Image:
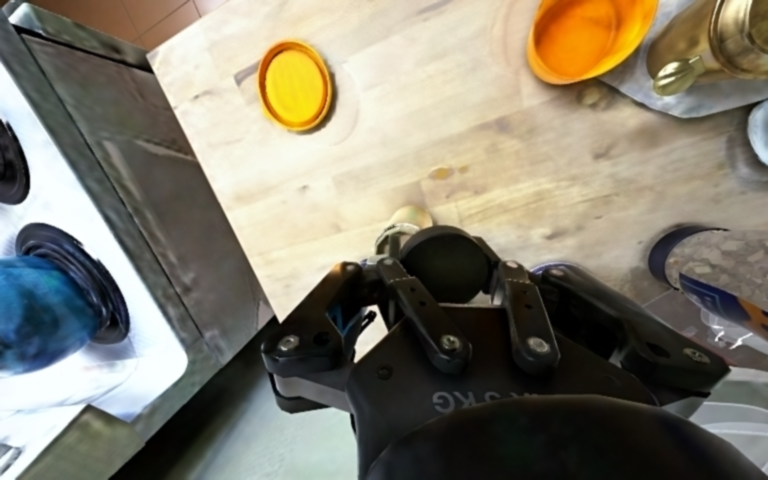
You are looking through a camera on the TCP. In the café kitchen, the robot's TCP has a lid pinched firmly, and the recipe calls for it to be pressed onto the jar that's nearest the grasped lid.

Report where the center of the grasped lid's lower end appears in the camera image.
x=438, y=263

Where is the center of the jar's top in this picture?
x=402, y=257

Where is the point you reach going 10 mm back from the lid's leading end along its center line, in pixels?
x=441, y=272

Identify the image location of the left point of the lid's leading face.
x=397, y=260

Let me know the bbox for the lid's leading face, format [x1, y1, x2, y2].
[397, 224, 481, 298]

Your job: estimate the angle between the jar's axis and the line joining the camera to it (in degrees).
23

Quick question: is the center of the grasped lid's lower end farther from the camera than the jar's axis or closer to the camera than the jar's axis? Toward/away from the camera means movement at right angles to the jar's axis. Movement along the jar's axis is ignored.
closer

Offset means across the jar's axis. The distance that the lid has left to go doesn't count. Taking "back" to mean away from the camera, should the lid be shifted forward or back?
back

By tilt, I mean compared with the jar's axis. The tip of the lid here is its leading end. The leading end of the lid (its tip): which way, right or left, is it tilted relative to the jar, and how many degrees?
Left, 9°

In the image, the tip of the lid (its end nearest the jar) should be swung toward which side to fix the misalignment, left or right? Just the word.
right

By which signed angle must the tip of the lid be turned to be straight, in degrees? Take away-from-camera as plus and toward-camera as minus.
+4°

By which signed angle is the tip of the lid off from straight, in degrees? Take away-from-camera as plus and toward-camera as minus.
-4°
